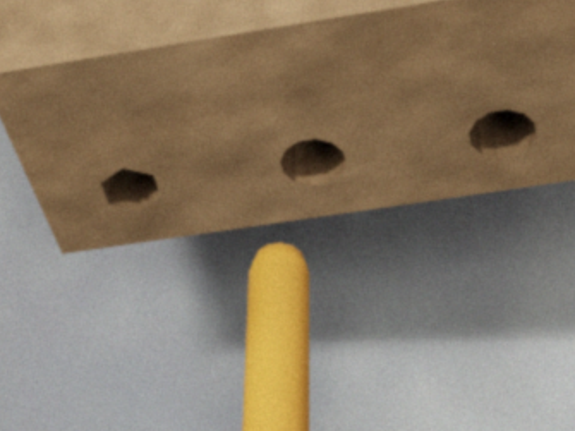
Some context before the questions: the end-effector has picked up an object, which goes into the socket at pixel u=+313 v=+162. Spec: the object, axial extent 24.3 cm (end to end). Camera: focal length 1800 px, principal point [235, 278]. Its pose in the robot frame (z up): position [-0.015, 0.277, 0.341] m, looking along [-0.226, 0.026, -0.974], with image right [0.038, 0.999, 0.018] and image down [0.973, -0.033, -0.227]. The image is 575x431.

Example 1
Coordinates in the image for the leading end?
[279, 258]
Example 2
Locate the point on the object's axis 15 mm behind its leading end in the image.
[277, 368]
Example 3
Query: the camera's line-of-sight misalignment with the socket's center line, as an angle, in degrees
45
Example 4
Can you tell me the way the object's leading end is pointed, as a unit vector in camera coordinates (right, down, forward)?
[0.03, -0.77, 0.64]
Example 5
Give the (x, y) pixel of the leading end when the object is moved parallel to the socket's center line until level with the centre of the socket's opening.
[280, 110]
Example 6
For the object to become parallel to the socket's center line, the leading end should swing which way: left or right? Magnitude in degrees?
1 deg left
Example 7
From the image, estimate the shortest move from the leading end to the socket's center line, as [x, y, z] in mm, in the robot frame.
[4.3, 4.1, -7.6]
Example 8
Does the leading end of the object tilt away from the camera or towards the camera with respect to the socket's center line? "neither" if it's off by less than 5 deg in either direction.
neither
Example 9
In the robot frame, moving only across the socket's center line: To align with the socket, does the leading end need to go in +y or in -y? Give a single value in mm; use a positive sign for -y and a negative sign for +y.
-4.1
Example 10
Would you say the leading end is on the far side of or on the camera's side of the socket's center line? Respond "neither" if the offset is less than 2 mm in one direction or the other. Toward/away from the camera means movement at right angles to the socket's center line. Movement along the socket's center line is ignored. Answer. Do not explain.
camera's side
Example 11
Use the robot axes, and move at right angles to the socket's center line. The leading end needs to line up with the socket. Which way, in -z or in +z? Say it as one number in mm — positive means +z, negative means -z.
-7.6
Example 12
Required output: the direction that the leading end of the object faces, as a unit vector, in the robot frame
[-0.89, 0.07, -0.44]
